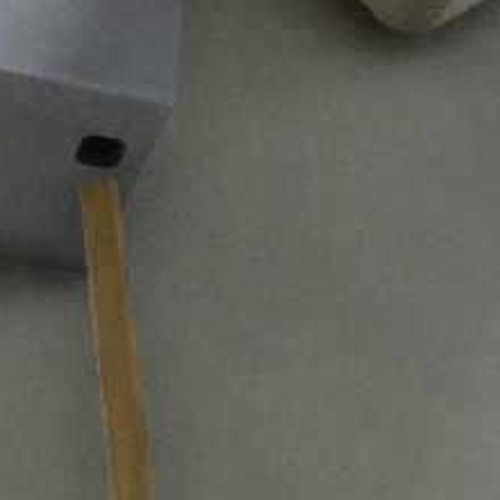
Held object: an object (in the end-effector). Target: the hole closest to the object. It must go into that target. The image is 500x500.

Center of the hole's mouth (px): (100, 152)
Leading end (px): (98, 190)
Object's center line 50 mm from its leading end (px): (125, 434)
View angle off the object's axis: 48°
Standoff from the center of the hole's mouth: 9 mm
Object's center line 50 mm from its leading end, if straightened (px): (74, 446)
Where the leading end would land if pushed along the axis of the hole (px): (102, 150)
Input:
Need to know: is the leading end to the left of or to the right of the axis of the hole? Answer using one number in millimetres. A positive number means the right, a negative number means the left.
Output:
0
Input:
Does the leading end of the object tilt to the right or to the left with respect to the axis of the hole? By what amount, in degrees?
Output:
Left, 9°
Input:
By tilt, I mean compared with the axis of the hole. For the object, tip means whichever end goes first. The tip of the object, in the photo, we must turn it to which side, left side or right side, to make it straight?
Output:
right
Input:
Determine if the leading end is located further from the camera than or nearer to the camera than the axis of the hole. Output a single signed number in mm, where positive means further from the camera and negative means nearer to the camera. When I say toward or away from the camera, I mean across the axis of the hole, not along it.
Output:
-1
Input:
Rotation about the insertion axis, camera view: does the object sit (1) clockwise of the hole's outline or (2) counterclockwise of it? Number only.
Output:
2
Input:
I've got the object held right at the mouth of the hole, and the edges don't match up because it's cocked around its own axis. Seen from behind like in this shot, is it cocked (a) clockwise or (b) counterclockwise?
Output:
b
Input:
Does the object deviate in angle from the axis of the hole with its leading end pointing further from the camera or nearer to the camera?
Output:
Further
